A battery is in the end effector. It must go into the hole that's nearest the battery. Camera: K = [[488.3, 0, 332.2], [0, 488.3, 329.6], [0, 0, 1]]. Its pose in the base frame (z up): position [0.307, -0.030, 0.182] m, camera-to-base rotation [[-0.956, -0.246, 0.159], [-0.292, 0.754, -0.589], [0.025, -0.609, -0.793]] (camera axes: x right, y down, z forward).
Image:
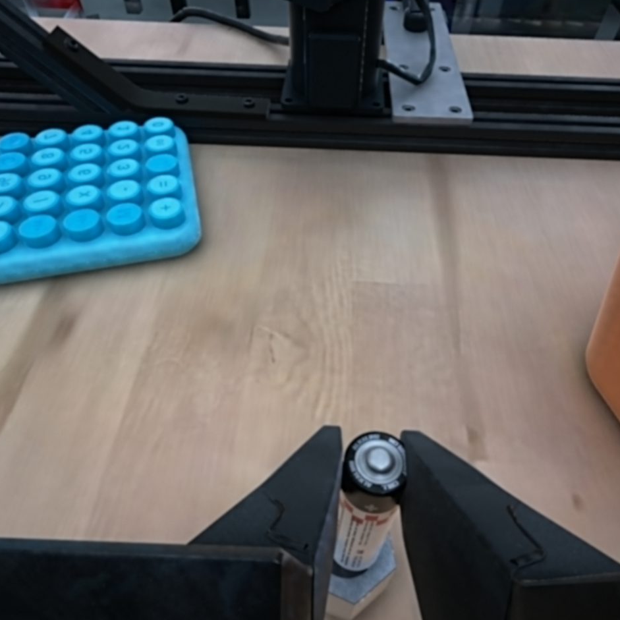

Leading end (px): (354, 543)
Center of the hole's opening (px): (346, 545)
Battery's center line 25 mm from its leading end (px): (365, 507)
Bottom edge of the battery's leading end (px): (355, 571)
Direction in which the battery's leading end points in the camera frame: [-0.07, 0.66, 0.74]
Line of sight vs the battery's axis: 19 deg
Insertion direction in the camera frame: [-0.03, 0.61, 0.79]

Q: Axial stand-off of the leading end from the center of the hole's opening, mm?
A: Hard to tell when looking along the axis: about 0 to 8 mm. A look from the side would settle it.
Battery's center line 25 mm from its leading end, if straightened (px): (361, 515)
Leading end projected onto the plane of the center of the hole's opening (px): (353, 548)

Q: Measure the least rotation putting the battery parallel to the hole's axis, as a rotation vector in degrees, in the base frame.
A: [-5, 1, 0]

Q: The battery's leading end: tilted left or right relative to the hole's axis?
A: Left

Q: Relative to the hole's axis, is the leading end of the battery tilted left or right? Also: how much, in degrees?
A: 2 deg left

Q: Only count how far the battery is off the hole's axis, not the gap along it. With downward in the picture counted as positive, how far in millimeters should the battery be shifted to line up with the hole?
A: -0.7 mm

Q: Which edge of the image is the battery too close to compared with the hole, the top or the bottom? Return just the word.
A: bottom

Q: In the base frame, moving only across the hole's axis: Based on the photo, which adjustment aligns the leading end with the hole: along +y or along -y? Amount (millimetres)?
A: 0.1 mm -y

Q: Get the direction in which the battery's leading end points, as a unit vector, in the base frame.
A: [0.02, 0.08, -1.00]

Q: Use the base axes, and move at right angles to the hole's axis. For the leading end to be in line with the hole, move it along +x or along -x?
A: +x

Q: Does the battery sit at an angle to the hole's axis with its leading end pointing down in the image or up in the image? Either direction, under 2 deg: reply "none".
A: Down

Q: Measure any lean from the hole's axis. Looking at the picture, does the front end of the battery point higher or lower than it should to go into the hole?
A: lower
